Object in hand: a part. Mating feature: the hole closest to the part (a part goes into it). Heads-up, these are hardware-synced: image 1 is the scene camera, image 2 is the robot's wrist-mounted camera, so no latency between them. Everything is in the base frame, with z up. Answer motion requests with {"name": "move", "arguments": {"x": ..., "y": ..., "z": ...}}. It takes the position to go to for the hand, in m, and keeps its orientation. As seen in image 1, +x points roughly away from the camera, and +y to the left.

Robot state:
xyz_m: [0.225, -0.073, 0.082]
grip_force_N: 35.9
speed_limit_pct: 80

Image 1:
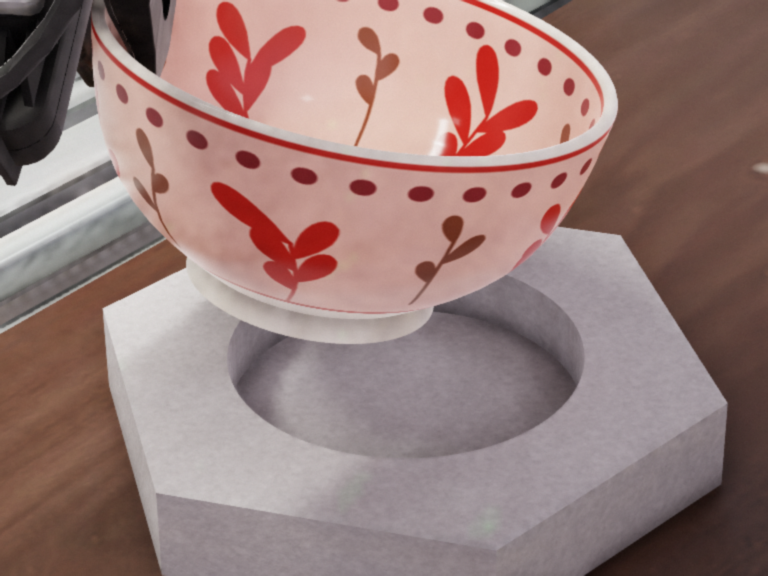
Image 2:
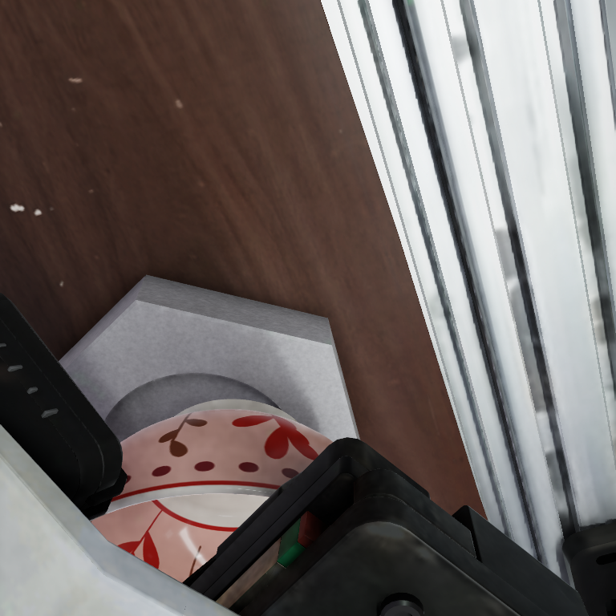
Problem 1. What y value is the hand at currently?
-0.073
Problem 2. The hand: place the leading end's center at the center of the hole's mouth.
{"name": "move", "arguments": {"x": 0.221, "y": -0.094, "z": 0.067}}
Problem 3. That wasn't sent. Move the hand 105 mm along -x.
{"name": "move", "arguments": {"x": 0.120, "y": -0.073, "z": 0.082}}
